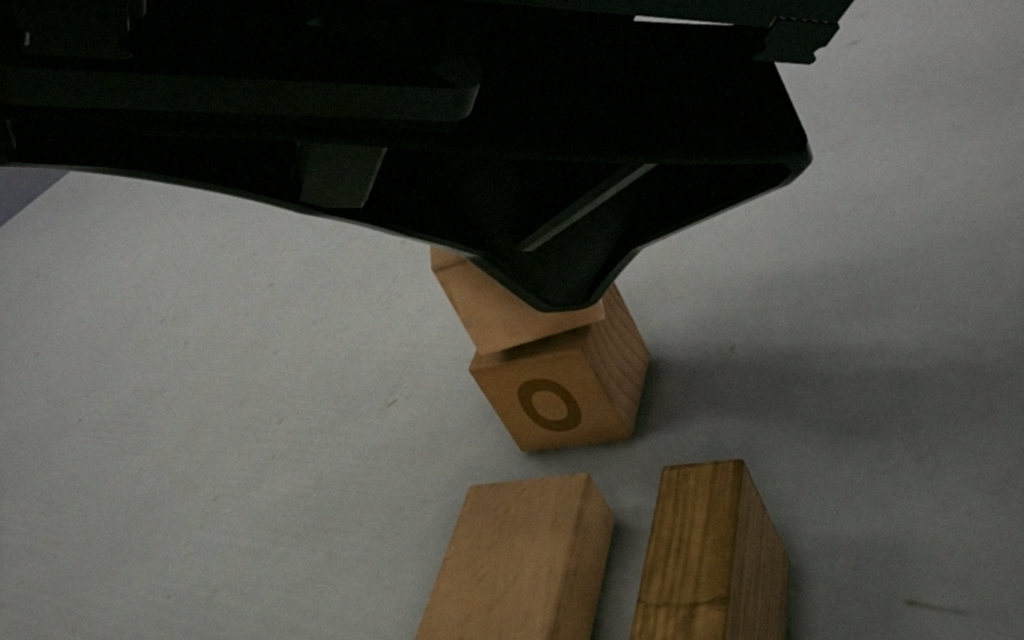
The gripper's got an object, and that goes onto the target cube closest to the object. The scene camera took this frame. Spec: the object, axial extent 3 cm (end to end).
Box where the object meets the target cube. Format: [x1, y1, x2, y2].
[390, 150, 670, 430]
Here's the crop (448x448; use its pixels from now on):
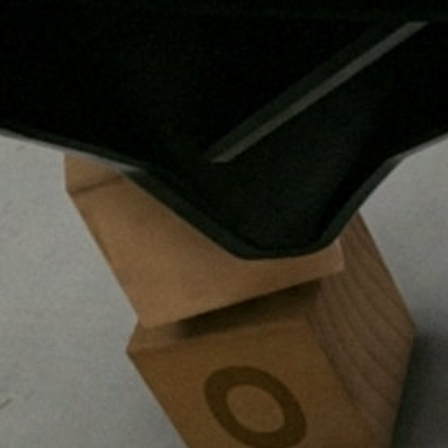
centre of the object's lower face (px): [232, 228]
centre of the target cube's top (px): [236, 266]
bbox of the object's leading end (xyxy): [131, 131, 346, 333]
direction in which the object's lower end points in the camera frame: [0.32, 0.63, 0.70]
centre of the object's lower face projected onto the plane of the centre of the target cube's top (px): [247, 255]
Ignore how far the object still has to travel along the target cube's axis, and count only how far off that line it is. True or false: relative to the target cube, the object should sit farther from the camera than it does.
False
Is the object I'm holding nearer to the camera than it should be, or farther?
It's farther than it should be.
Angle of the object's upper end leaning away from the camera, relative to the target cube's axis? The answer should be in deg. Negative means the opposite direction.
-13
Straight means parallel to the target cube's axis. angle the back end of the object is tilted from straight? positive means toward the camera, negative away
+13°
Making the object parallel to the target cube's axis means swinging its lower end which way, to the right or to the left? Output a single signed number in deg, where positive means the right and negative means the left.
+3
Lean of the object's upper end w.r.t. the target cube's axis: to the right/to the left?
right
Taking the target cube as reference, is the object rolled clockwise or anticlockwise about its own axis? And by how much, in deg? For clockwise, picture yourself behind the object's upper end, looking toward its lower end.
18° anticlockwise
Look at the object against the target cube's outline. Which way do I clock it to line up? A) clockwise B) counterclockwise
A
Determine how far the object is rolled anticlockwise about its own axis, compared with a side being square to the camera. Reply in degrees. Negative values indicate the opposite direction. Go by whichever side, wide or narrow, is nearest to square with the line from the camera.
-11
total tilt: 13°
